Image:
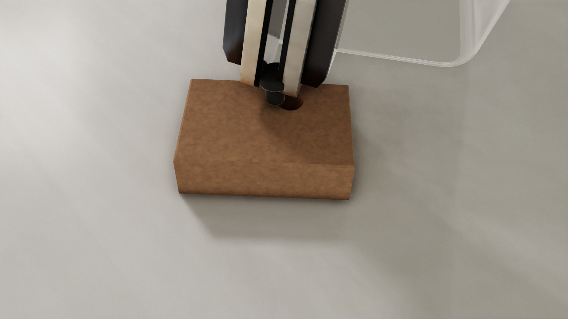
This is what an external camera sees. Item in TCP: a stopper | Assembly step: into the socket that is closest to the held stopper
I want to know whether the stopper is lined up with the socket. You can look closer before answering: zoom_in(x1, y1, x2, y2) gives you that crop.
zoom_in(230, 50, 340, 160)
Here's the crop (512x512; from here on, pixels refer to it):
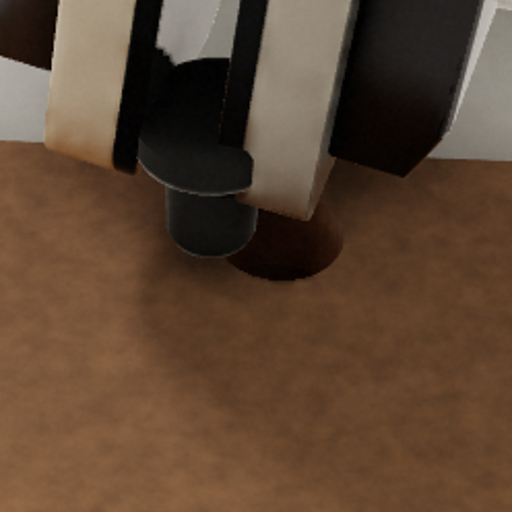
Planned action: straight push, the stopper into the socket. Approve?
No. Shift the stopper 4.6 mm to the right. Then guide it straight in.
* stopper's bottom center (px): [211, 232]
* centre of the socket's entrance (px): [279, 234]
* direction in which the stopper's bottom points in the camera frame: [-0.02, 0.65, 0.76]
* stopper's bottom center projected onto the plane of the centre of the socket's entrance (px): [211, 239]
